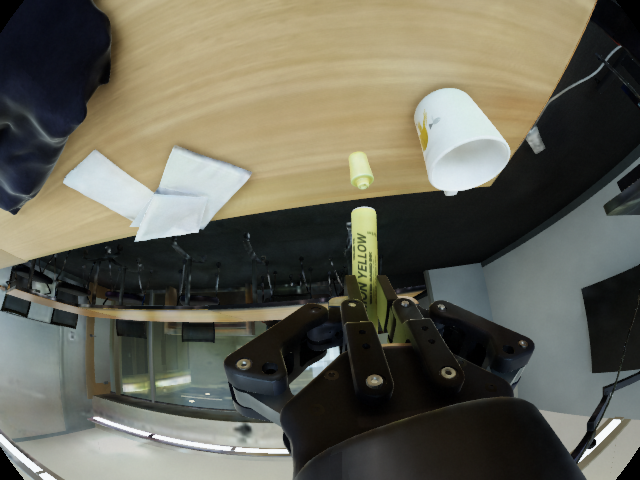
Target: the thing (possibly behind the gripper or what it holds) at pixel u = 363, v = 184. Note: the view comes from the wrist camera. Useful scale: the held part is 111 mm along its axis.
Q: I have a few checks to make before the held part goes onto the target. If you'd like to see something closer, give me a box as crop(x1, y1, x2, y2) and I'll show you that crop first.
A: crop(310, 160, 410, 260)
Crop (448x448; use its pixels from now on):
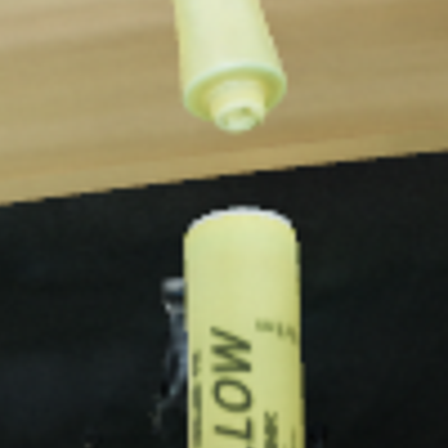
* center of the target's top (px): (238, 110)
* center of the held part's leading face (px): (240, 231)
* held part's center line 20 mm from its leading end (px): (244, 345)
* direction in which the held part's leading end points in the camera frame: [0.03, -0.94, 0.34]
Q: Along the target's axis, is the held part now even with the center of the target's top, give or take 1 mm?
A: no
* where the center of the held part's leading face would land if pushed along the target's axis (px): (218, 114)
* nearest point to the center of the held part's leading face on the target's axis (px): (261, 228)
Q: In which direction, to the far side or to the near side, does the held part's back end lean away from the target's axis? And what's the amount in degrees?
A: 0°
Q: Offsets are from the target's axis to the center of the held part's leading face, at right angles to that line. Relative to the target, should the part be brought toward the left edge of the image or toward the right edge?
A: It should be brought toward the right edge.
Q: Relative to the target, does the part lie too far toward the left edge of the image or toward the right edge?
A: It lies too far toward the left edge.
